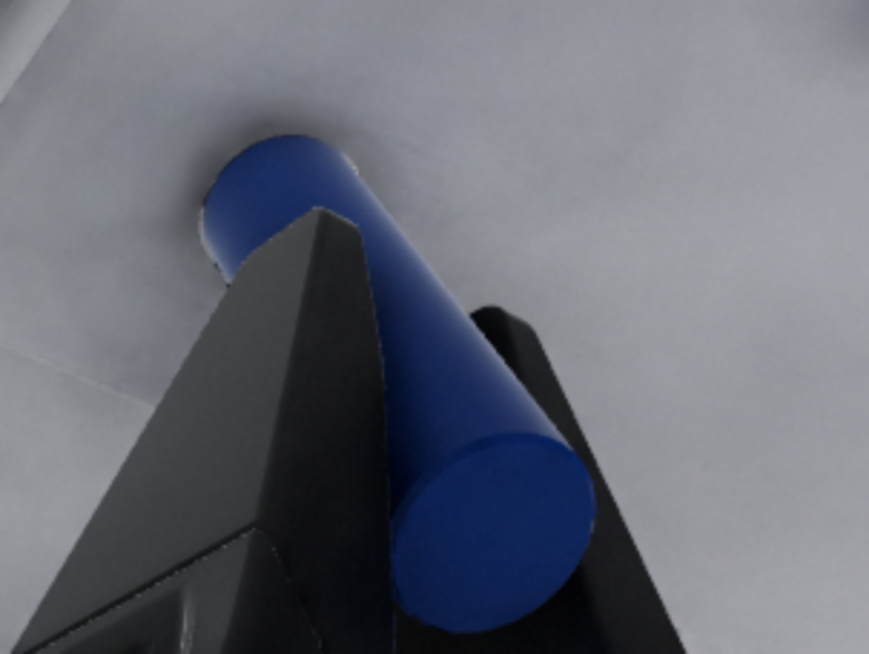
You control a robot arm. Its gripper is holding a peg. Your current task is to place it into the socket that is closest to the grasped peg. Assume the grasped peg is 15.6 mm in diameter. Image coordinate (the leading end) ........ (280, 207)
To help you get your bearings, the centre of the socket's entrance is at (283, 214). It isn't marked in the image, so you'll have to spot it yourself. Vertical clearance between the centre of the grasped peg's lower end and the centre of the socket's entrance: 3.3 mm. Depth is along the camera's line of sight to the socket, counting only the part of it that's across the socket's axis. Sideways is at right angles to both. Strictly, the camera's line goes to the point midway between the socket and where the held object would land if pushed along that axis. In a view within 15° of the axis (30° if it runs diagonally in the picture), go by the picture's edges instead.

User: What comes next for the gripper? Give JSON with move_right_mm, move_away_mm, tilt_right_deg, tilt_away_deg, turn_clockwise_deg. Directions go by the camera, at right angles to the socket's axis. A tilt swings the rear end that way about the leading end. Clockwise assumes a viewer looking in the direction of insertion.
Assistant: {"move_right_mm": 0.0, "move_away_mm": 3.2, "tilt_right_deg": -3, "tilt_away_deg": 3, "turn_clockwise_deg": 0}
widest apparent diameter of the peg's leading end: 163 px
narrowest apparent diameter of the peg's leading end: 138 px
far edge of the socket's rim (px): (315, 276)
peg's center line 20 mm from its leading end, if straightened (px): (343, 330)
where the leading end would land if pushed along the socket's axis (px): (271, 190)
